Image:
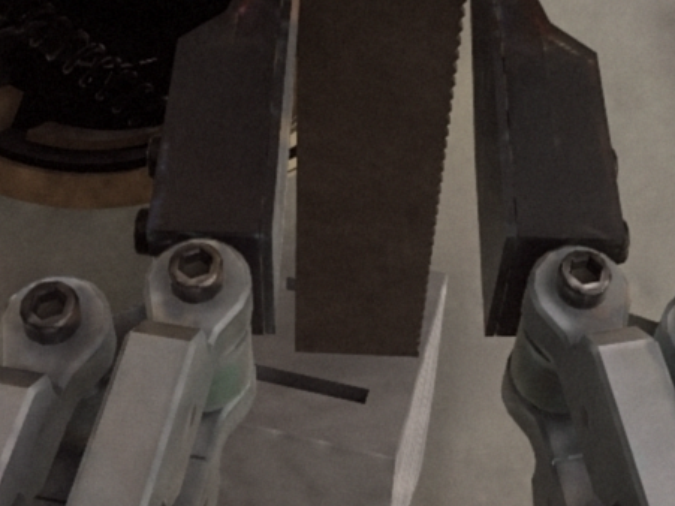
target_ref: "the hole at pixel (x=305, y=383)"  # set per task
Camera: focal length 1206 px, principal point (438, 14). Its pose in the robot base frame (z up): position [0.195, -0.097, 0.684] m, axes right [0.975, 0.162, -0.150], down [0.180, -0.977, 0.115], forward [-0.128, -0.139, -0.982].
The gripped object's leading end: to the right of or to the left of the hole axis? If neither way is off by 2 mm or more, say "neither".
right
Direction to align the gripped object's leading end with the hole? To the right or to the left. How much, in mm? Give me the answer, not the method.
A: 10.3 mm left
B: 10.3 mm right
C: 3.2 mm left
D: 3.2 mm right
A
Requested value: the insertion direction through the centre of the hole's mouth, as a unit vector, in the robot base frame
[0.00, -0.91, -0.41]
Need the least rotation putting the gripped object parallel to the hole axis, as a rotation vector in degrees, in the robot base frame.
[-10, -1, 2]
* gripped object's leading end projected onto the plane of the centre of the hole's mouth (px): (352, 419)
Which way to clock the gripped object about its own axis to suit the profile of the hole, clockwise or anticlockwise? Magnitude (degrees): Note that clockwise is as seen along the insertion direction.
clockwise, 13 degrees
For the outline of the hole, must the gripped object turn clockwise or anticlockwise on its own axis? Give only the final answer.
clockwise
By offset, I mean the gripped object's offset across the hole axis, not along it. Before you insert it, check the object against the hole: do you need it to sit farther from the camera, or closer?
Farther
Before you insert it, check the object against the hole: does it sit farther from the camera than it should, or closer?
Closer
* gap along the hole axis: 20.9 mm
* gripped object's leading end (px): (357, 351)
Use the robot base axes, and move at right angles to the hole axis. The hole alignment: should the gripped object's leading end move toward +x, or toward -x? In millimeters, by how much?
-x, 12.2 mm
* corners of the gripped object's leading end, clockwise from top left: (295, 345), (418, 350), (418, 357), (294, 352)
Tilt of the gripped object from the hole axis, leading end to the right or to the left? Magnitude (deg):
0 degrees
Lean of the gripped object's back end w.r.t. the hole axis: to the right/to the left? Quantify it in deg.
0 degrees
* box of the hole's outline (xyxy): [242, 362, 369, 404]
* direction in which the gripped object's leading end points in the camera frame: [-0.09, 0.73, 0.68]
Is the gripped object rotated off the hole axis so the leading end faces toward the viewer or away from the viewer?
away
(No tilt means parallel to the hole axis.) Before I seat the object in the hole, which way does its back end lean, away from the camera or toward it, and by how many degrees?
Toward the camera, by 10 degrees.
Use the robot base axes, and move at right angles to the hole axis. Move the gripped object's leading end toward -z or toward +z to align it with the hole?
-z
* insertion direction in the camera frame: [-0.09, 0.84, 0.53]
